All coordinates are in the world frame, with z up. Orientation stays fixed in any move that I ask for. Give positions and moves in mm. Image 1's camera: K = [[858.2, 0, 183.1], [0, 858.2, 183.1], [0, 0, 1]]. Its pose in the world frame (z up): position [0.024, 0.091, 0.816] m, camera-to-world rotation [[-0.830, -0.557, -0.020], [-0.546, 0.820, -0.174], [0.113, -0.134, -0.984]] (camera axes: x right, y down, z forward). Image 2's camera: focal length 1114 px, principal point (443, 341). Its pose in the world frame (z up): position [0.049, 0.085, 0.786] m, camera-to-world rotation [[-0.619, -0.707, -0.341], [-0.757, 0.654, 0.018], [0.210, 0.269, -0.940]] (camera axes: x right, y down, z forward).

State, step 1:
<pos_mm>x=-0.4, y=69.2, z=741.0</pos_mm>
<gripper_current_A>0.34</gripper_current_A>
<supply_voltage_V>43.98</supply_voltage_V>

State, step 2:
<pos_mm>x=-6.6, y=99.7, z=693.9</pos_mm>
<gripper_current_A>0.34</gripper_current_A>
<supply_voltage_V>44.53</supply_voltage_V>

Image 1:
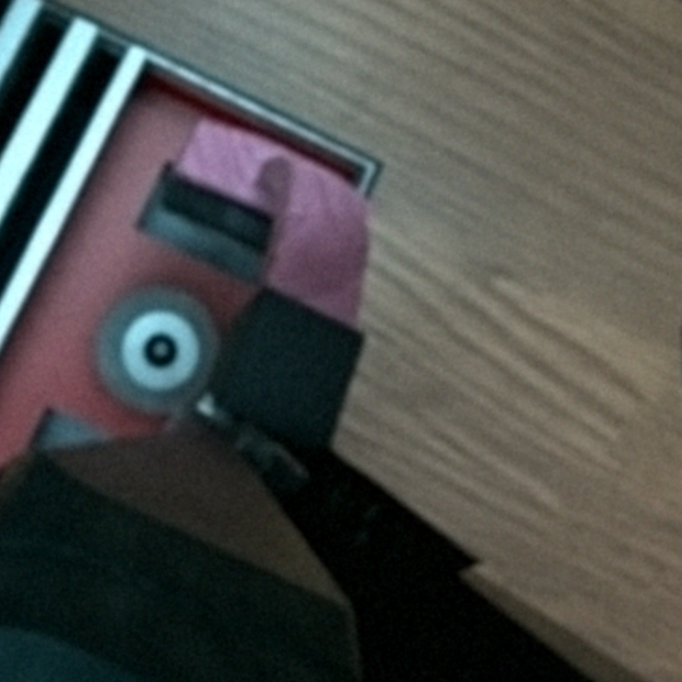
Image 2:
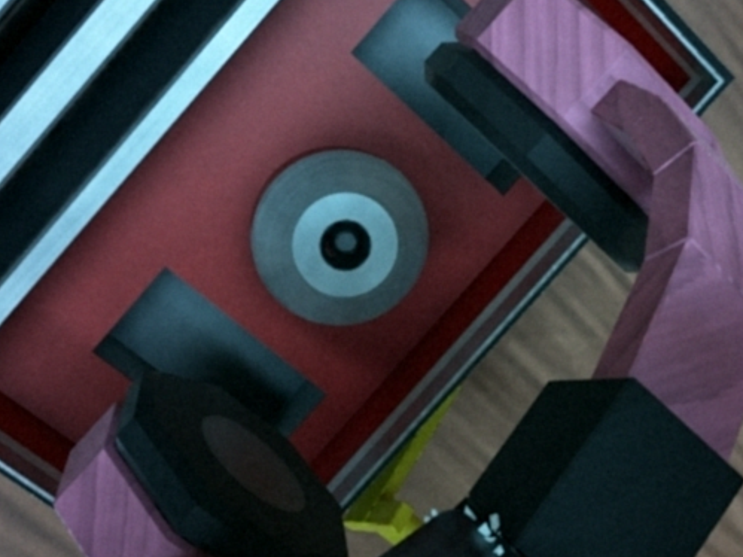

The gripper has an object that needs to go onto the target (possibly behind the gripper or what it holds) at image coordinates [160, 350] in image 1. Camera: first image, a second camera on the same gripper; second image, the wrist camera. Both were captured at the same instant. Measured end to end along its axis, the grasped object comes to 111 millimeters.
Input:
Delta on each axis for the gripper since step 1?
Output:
x=-6.2, y=30.5, z=-47.1

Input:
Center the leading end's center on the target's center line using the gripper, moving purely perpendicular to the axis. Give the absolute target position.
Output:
x=-6.7, y=99.9, z=693.9

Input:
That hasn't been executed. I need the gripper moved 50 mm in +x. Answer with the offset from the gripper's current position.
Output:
x=50.0, y=0.0, z=0.0
